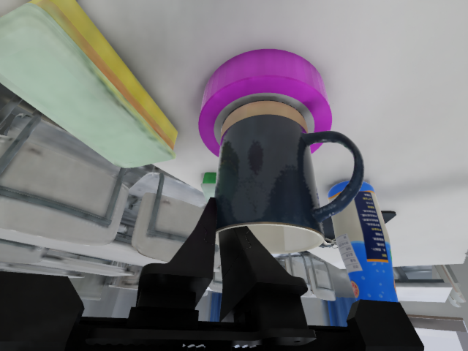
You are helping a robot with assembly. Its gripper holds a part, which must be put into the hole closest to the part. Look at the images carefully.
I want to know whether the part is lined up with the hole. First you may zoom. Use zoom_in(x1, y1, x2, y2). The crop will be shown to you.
zoom_in(120, 30, 410, 320)
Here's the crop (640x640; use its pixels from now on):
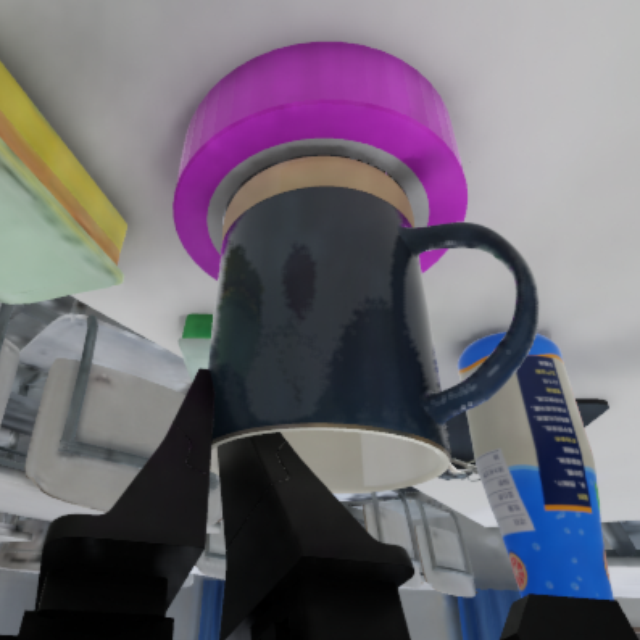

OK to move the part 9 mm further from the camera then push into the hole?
Yes. It's already straight, so go ahead.

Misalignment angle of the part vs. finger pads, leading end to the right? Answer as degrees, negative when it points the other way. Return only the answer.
0
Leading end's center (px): x=315, y=223
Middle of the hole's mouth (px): x=315, y=229
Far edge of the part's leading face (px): x=316, y=275
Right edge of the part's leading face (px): x=406, y=219
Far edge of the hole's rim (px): x=316, y=284
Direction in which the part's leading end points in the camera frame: [0.05, -0.86, 0.51]
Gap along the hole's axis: 5 mm
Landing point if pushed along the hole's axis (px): x=315, y=215
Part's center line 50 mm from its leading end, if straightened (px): x=317, y=323
